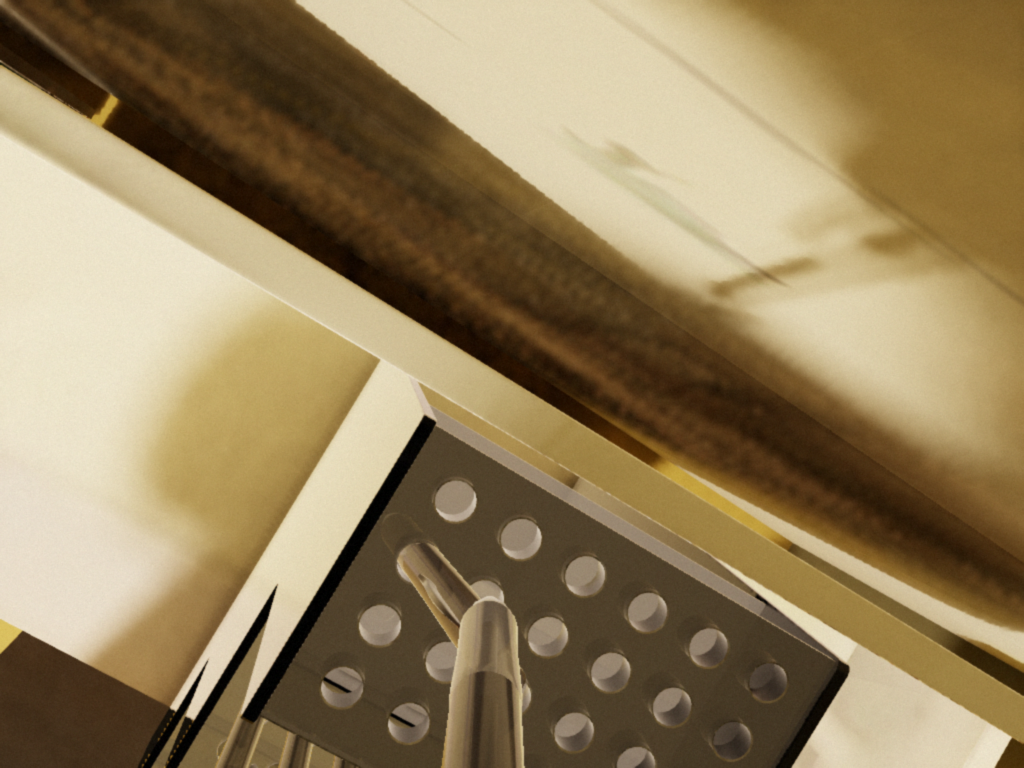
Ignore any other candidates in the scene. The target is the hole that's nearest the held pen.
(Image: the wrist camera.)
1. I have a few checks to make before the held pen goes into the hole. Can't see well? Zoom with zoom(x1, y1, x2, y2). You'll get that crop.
zoom(340, 420, 580, 660)
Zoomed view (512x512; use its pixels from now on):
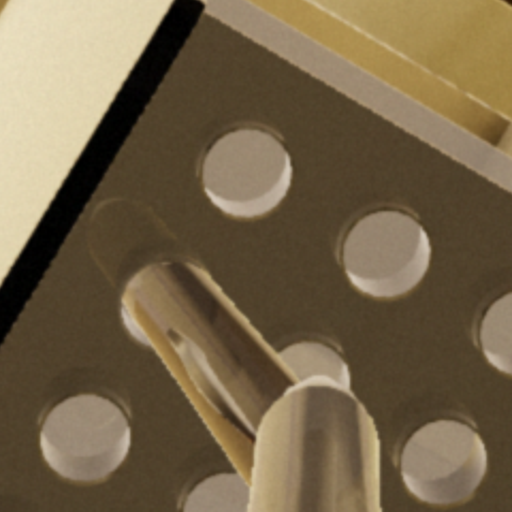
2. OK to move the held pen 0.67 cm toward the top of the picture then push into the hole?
No. Swing the held pen's tail end 7.8° right, pivoting on its leading end. Then make that move, and guide it straight in.
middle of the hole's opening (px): [247, 173]
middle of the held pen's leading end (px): [319, 392]
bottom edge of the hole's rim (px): [247, 217]
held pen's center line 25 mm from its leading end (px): [316, 475]
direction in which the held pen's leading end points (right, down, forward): [-0.01, -0.07, 1.00]
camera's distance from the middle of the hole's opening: 28.5 cm
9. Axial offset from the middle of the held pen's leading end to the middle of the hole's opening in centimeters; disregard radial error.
Unclear from nearly end-on: probably 4.90 to 7.80 cm. A look from the side would help.
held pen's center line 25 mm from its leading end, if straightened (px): [357, 479]
